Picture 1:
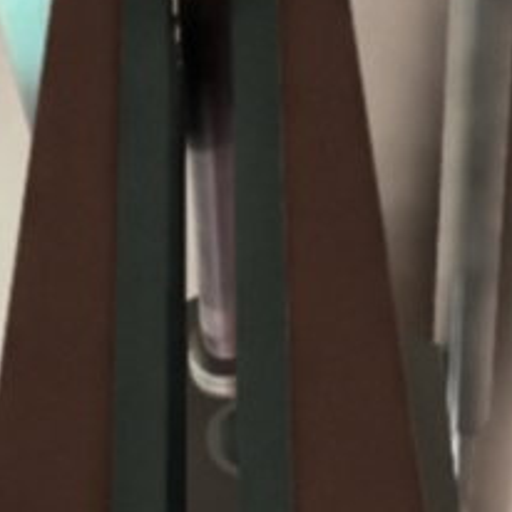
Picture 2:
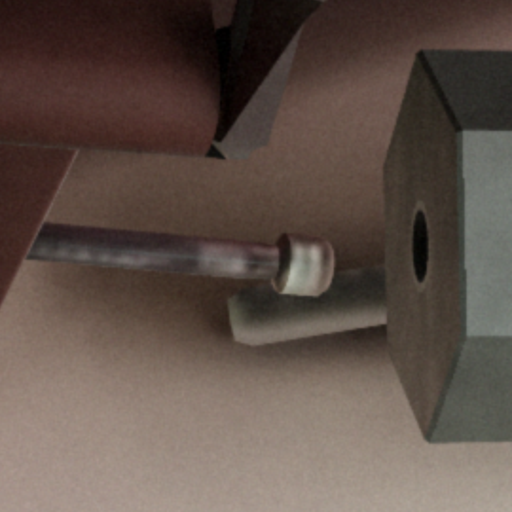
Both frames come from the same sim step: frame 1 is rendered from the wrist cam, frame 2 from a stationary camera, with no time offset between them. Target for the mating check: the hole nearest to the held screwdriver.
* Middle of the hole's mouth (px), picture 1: (258, 436)
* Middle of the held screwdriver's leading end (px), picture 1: (226, 371)
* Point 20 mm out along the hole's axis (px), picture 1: (254, 302)
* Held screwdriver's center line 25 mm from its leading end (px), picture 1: (218, 224)
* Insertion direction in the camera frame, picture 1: [-0.01, 0.64, 0.77]
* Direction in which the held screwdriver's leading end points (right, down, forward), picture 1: [-0.01, 0.50, 0.86]
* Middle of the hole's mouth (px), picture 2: (420, 246)
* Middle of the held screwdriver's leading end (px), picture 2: (326, 266)
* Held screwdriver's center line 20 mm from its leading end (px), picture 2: (143, 250)
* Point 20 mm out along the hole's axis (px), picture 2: (234, 246)
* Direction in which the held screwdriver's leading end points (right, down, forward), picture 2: [0.92, 0.07, 0.39]
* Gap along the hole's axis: 10.5 mm
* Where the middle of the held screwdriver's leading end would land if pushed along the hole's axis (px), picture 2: (423, 266)
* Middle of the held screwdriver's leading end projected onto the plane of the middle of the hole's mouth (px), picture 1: (229, 438)
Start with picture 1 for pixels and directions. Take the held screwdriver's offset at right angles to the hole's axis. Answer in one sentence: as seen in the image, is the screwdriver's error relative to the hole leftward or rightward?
Its error is leftward.
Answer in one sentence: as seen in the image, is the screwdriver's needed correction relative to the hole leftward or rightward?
Its needed correction is rightward.
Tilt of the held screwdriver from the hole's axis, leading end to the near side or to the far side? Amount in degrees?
9° to the far side
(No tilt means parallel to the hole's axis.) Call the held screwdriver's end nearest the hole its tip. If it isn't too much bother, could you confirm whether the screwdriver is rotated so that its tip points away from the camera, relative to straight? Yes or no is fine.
Yes
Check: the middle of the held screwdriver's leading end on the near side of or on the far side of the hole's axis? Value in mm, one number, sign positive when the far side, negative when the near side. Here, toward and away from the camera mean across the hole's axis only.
-0.1
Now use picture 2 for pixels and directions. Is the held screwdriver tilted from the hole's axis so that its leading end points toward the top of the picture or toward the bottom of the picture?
Down
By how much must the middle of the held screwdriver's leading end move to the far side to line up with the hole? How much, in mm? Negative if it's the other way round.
1.5
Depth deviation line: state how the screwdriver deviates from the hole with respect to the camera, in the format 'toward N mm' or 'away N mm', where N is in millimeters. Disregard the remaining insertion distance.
toward 1.5 mm
